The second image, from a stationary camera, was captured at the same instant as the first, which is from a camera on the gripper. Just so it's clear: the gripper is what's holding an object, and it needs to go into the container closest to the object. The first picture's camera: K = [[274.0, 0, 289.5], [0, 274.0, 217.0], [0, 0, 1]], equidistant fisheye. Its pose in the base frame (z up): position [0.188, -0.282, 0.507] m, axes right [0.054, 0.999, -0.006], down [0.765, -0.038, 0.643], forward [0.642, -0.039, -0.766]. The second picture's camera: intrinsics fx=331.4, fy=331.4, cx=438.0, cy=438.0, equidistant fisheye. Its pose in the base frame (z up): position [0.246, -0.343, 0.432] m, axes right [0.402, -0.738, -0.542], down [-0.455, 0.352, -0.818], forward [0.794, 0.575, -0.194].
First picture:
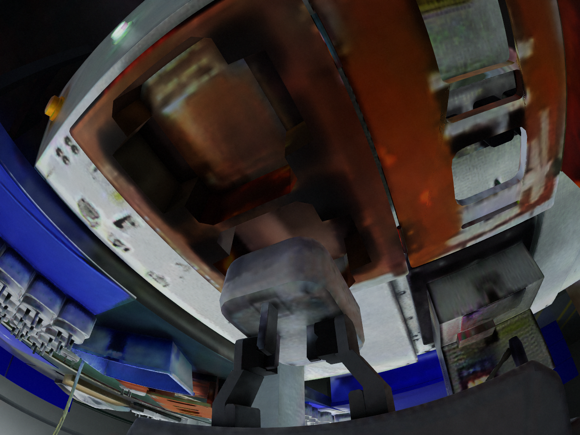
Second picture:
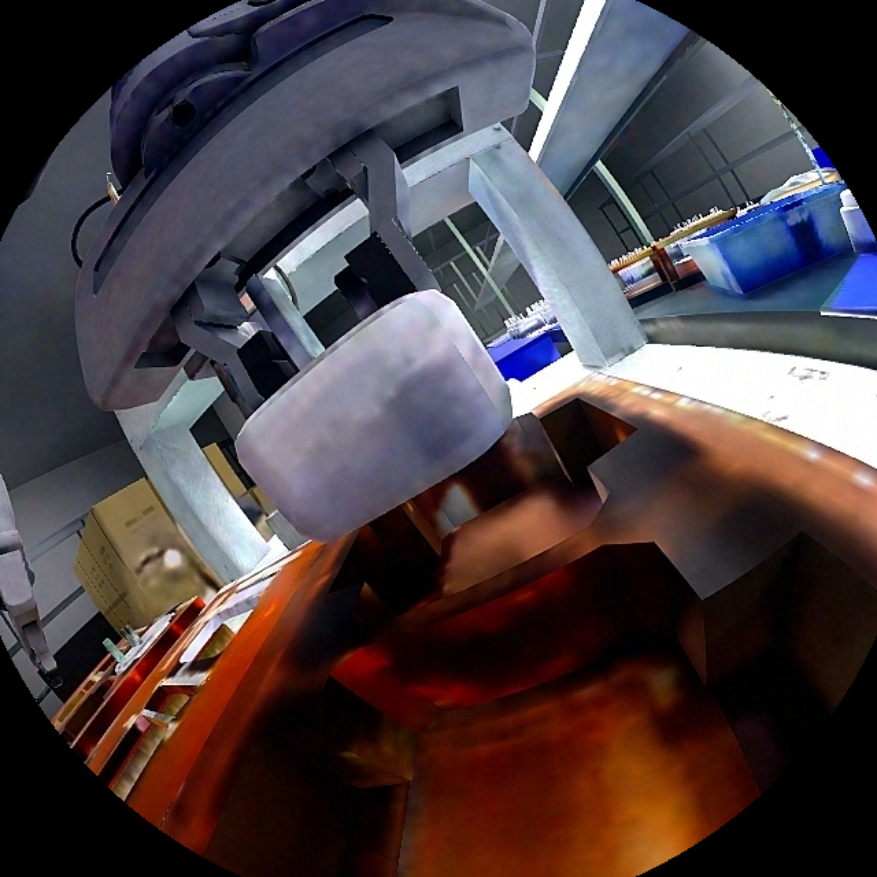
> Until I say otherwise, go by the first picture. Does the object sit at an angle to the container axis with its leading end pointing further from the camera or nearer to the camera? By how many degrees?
Further, 5°

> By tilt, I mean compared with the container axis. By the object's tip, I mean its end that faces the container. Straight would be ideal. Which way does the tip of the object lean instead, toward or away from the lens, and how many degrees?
Away from the lens, 5°

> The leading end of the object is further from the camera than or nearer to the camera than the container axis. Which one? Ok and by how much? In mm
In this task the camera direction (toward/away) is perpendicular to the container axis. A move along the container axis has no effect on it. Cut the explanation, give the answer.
Nearer, 0.5 mm

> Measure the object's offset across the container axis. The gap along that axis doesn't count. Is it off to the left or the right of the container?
right

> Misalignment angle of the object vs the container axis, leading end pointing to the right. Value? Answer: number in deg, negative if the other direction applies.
1
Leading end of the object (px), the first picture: (298, 290)
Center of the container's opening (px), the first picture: (291, 264)
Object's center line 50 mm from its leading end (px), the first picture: (297, 370)
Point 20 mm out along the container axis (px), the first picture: (291, 290)
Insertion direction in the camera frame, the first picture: [0.01, -0.64, 0.77]
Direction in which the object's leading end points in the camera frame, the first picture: [0.03, -0.58, 0.81]
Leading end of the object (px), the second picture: (418, 440)
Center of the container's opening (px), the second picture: (466, 490)
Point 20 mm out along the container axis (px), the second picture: (428, 434)
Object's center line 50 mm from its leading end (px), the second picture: (315, 296)
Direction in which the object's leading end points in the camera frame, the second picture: [0.56, 0.79, 0.27]
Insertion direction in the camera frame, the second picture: [0.54, 0.82, 0.19]
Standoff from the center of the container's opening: 19.9 mm
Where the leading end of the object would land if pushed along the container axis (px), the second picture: (455, 494)
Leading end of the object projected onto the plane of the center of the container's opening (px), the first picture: (298, 264)
